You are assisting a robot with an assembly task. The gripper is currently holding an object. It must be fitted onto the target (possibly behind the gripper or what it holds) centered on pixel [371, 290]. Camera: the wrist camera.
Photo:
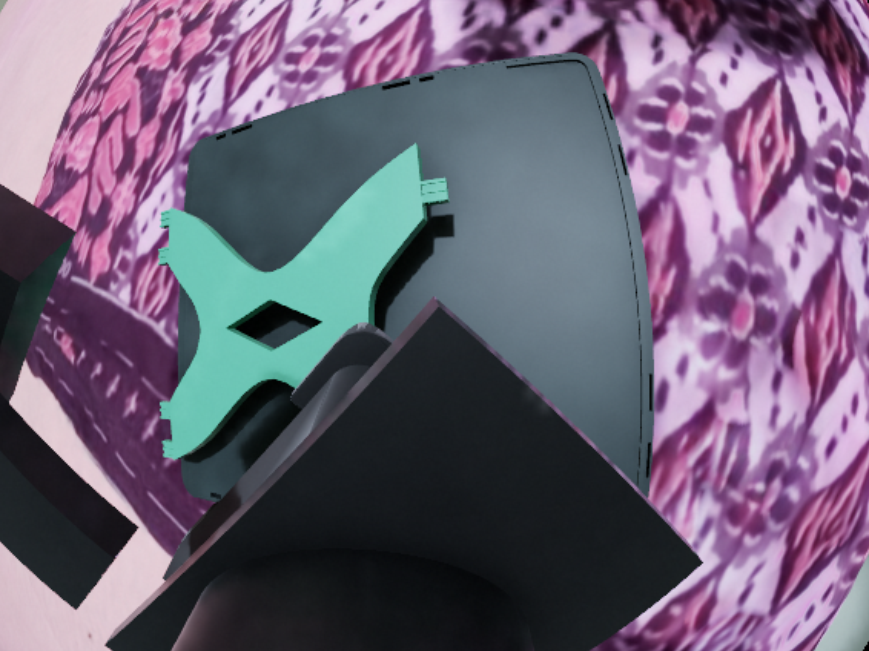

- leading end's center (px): (280, 325)
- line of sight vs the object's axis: 34°
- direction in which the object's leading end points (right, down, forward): [0.45, 0.04, 0.89]
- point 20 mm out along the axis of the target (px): (352, 283)
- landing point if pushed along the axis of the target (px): (300, 328)
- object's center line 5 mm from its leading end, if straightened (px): (274, 324)

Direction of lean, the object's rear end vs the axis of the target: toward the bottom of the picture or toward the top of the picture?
down

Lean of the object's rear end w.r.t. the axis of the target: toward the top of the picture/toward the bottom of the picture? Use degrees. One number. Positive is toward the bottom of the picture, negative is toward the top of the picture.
+3

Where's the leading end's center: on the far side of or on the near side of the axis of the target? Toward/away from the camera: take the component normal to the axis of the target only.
far side

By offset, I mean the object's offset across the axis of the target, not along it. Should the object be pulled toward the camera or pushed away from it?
pulled

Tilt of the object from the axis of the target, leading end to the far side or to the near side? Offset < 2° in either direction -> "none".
none
